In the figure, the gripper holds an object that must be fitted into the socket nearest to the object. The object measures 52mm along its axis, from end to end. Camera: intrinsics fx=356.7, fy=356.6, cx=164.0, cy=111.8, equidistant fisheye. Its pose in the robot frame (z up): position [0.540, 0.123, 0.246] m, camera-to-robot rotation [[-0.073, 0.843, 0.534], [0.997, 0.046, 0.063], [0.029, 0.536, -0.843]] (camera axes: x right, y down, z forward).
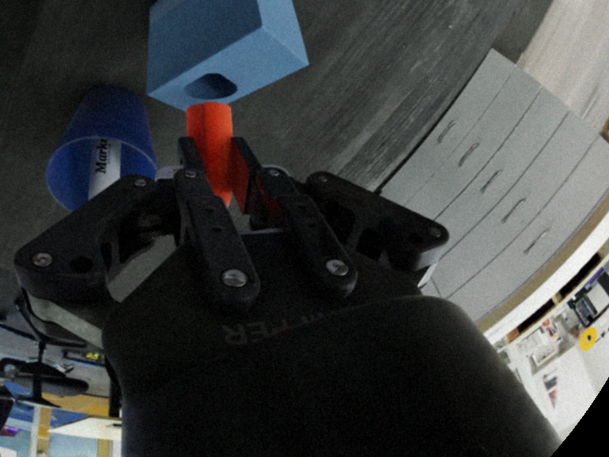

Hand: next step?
Tilt the object's rear end 7° nearer to the camera, pivoting on its leading end. Shift the object 1.7 mm to the right and 4.0 mm nearer to the camera. Then push it straight in.
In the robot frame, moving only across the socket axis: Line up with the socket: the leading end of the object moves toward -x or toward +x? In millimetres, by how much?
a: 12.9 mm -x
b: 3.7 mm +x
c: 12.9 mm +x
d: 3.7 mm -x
d
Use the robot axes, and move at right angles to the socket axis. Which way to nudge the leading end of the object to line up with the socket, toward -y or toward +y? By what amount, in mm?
0.8 mm +y
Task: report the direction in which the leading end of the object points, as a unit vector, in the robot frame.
[-0.60, -0.03, -0.80]
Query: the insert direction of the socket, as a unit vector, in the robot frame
[-0.50, 0.00, -0.87]
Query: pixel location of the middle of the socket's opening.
(210, 88)
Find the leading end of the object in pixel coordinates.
(208, 108)
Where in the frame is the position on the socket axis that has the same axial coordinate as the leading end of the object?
(211, 104)
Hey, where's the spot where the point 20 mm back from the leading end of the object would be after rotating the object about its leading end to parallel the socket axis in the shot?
(210, 144)
